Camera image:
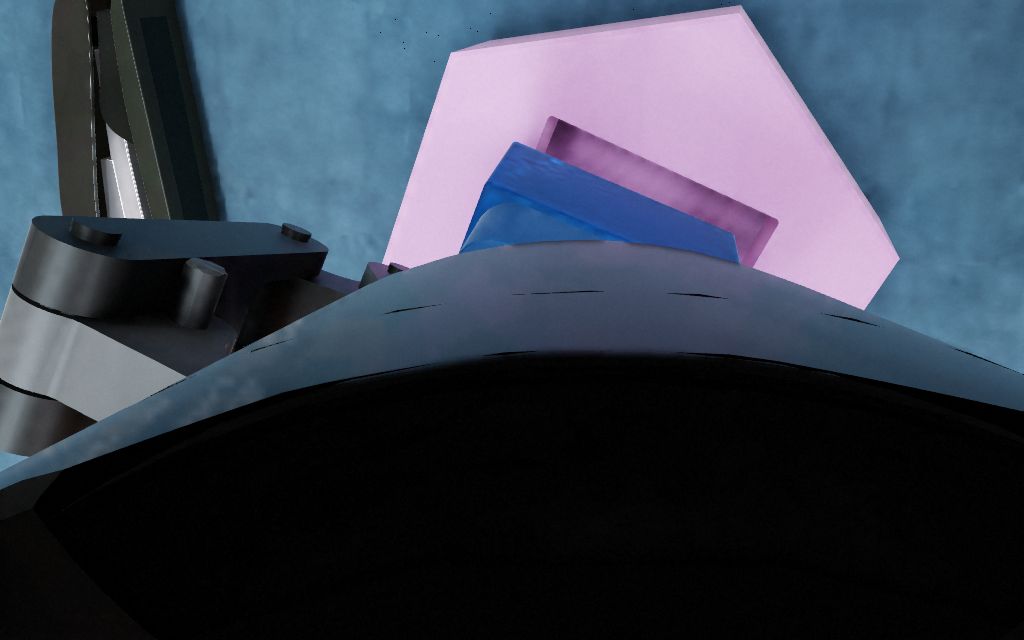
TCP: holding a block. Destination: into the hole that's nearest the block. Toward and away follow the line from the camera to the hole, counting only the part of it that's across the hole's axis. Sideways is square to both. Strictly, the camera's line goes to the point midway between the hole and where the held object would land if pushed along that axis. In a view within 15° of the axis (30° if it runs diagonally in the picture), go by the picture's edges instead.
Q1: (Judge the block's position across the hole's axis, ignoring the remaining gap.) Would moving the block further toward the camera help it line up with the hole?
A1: Yes

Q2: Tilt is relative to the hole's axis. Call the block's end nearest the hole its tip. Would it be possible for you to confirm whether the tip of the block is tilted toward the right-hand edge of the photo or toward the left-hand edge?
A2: It is tilted toward the left-hand edge.

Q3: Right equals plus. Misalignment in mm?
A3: -7.1 mm

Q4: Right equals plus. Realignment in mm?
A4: 7.1 mm

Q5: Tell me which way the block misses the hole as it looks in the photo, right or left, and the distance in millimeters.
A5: Left, 7.1 millimeters
